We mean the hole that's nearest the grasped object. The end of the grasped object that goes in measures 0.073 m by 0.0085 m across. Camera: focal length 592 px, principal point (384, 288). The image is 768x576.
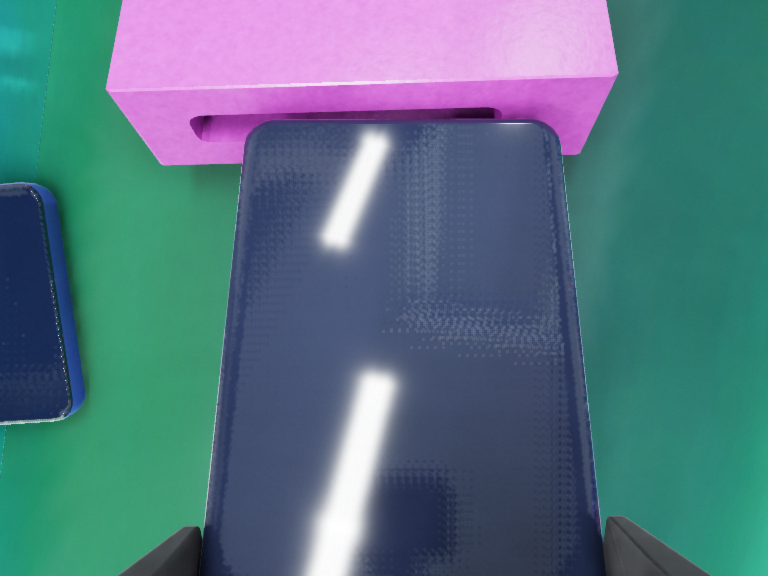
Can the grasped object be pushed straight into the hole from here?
Not yet. Move the grasped object 13.5 mm left and 4.1 mm farther from the camera. Then push it straight in.

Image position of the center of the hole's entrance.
(345, 125)

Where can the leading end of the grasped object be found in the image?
(401, 125)

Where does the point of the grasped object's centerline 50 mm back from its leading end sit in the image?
(401, 329)

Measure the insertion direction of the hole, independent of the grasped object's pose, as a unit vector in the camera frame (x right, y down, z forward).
[0.00, -0.94, 0.34]

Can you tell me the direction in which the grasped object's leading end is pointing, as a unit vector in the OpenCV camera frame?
[0.01, -0.94, 0.34]

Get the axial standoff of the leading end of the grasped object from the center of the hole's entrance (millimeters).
2.8 mm

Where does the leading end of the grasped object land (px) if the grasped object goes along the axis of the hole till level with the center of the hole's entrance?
(401, 115)

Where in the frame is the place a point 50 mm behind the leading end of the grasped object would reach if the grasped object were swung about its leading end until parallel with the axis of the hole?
(404, 328)
